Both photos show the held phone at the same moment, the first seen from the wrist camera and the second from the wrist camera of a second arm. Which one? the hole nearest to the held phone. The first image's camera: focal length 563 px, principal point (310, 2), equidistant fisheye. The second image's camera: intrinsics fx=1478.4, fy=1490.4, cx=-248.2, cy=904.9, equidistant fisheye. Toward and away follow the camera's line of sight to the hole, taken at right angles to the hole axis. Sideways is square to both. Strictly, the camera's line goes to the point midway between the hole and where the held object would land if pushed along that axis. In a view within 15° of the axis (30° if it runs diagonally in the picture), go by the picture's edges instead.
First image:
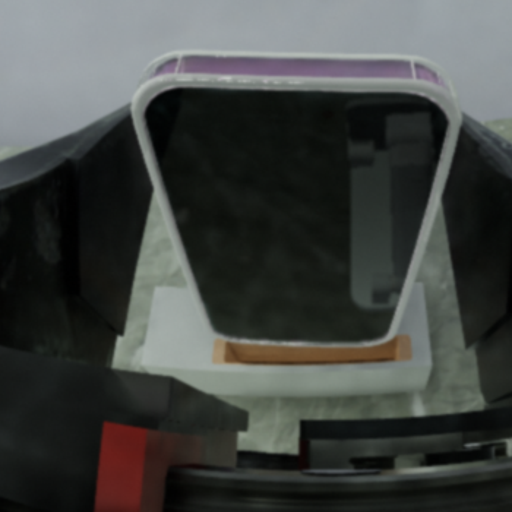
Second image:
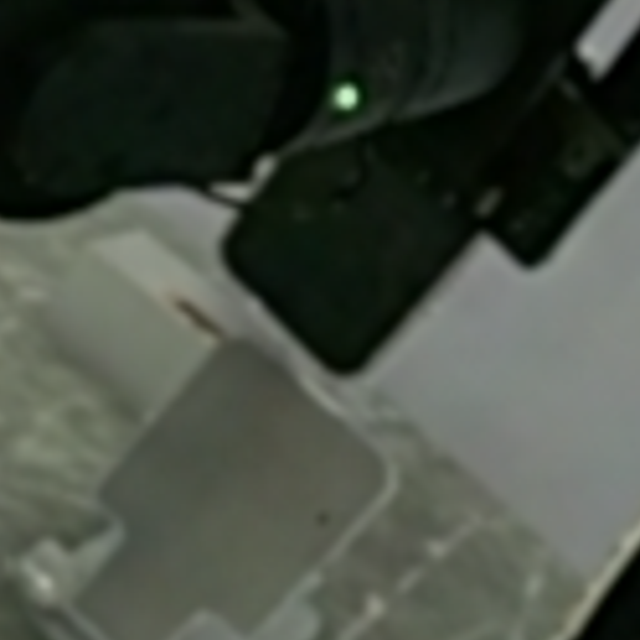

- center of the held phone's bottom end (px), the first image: (300, 336)
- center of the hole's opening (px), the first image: (310, 352)
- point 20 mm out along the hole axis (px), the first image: (306, 336)
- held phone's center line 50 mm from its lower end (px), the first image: (299, 285)
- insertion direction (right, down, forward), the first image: [0.09, 0.82, 0.57]
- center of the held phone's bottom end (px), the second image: (275, 327)
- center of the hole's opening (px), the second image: (257, 367)
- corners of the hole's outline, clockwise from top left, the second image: (170, 303), (185, 299), (343, 434), (331, 440)
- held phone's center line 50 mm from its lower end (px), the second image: (356, 226)
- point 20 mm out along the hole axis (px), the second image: (285, 324)
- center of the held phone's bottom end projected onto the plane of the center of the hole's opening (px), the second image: (253, 361)
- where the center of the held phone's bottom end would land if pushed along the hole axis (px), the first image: (304, 348)
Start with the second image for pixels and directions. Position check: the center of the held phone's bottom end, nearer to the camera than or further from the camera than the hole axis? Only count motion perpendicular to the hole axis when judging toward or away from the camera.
further
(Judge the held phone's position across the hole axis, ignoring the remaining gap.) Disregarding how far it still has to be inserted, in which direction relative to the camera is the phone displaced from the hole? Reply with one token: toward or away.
away
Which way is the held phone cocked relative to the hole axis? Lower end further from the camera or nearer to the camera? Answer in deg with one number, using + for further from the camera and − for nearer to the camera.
1
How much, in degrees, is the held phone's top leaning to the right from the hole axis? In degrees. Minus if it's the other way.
5
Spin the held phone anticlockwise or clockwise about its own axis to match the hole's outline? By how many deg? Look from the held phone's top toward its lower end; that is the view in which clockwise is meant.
anticlockwise, 1°
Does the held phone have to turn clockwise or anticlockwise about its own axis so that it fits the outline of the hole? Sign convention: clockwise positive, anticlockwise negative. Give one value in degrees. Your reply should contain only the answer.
-1
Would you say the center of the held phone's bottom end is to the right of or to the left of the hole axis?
left
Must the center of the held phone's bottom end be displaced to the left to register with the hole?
no
